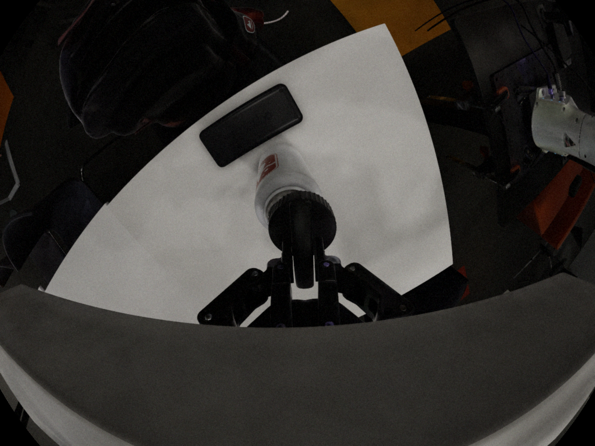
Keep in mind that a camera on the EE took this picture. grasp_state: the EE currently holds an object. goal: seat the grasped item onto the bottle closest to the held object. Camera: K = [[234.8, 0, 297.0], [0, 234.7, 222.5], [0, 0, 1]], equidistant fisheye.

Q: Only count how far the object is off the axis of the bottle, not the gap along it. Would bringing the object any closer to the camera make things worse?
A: Yes
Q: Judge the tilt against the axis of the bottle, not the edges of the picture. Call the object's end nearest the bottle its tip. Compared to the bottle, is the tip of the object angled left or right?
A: Right.
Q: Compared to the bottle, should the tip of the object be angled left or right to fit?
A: Left.
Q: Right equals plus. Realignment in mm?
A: -10.9 mm
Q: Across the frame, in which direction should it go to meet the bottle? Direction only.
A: left
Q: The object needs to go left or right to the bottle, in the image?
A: Left
